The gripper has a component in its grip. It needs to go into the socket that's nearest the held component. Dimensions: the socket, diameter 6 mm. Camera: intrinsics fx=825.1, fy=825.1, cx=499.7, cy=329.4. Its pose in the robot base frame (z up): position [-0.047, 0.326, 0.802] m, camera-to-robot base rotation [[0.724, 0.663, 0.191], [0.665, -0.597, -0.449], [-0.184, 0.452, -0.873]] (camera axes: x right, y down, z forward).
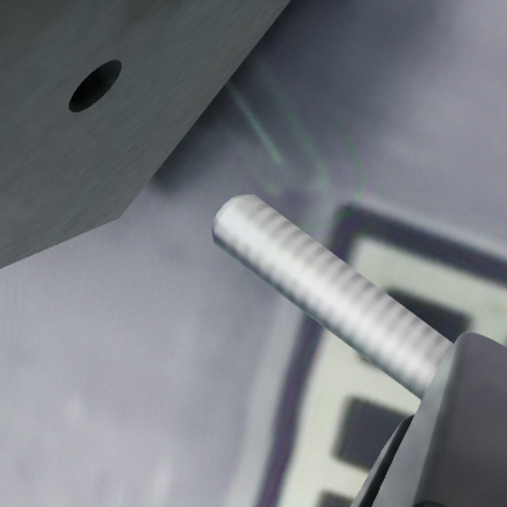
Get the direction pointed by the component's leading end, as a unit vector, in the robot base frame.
[-0.96, -0.20, -0.17]
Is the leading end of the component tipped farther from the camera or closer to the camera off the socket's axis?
farther
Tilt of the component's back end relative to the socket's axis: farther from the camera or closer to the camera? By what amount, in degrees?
15° closer
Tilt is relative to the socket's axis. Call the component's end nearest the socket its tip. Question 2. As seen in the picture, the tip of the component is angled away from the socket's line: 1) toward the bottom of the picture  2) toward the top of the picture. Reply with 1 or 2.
1
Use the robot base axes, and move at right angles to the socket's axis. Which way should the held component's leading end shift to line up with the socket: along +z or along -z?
-z
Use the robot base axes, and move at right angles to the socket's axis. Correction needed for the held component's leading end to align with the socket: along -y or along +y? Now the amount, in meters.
0.0015 m -y
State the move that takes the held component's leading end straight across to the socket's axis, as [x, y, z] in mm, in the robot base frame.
[0.0, -1.5, -3.7]
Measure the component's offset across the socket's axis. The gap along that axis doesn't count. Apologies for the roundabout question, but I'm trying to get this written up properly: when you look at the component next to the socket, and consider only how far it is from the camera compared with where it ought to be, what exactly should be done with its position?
Move it farther from the camera
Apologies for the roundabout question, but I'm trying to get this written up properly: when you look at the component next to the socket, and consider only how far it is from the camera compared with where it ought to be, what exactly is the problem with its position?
It's too close to the camera
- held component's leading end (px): (228, 214)
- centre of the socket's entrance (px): (95, 86)
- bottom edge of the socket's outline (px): (70, 111)
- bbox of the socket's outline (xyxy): [69, 59, 121, 112]
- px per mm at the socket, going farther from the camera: 4.1
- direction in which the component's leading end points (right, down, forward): [-0.80, -0.60, 0.06]
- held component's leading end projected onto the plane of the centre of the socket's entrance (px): (76, 81)
